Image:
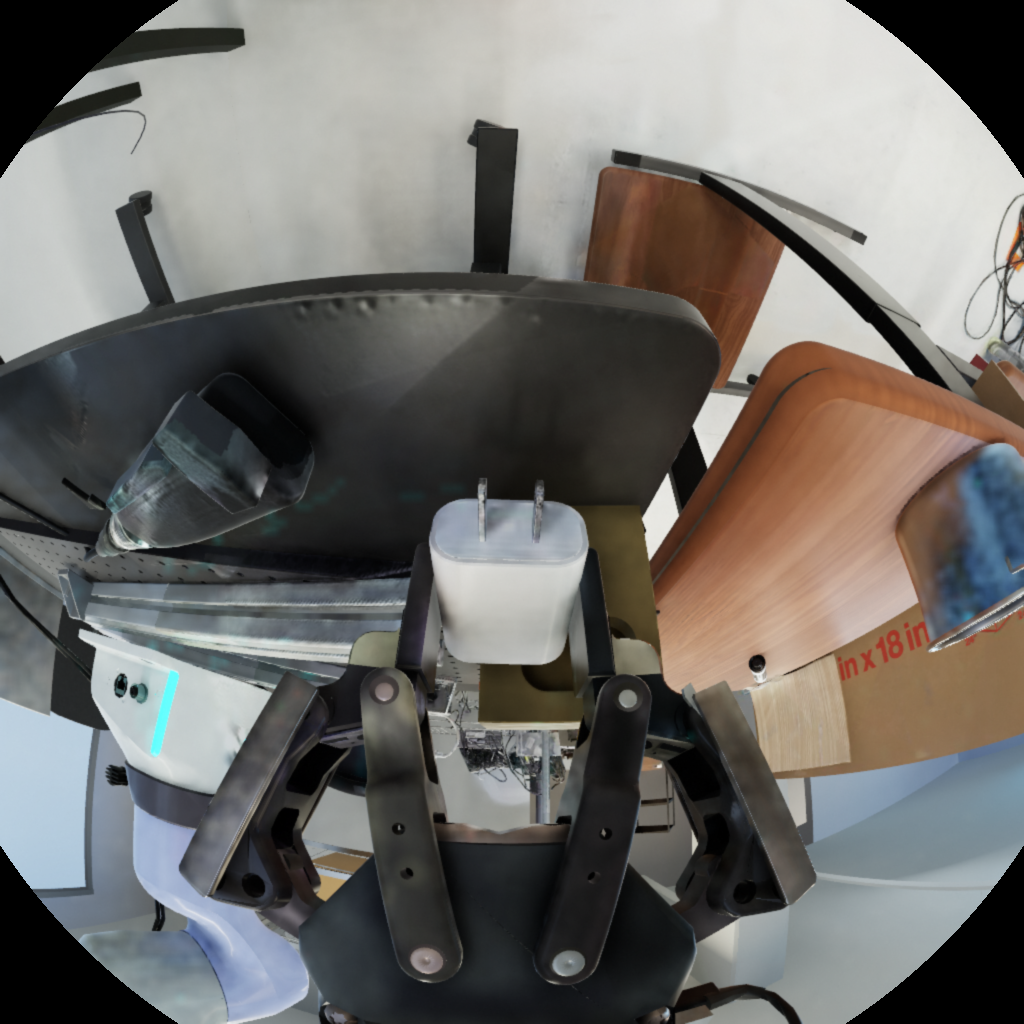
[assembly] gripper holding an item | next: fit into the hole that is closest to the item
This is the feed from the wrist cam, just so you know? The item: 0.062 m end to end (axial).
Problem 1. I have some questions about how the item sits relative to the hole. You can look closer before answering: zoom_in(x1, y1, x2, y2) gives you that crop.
zoom_in(270, 350, 710, 790)
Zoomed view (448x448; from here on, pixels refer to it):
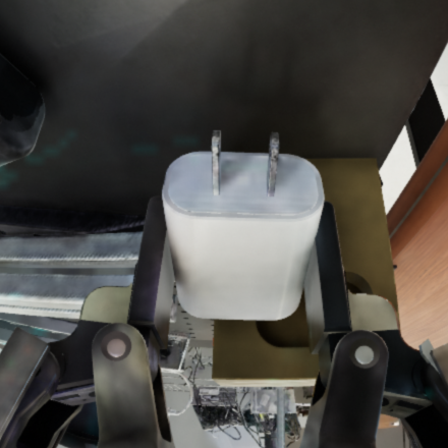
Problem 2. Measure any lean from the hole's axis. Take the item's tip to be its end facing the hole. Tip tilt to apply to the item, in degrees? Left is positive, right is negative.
-4°
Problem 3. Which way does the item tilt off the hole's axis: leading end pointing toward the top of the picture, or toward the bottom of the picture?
Down
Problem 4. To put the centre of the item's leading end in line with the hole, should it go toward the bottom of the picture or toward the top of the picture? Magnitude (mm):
3.1 mm down
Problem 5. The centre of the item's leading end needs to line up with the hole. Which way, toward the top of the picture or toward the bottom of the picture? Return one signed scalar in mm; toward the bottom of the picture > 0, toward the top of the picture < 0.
3.1
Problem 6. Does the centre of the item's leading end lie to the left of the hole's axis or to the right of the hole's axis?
Left
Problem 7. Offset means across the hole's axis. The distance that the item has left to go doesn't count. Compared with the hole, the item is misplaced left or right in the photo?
Left
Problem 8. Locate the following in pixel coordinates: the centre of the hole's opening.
x=315, y=308
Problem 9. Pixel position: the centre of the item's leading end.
x=239, y=288
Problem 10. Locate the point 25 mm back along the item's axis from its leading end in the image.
x=241, y=240
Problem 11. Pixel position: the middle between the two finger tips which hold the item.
x=242, y=216
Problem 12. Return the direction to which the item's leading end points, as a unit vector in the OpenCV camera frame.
[-0.03, 0.76, 0.65]
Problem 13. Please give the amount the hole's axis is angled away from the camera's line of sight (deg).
16
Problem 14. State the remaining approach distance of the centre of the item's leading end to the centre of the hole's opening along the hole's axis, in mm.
16.7 mm
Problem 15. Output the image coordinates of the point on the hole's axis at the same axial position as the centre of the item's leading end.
x=321, y=295
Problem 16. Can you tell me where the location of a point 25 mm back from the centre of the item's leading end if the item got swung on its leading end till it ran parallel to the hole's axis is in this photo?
x=234, y=261
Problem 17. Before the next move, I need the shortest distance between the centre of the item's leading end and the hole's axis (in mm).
26.4
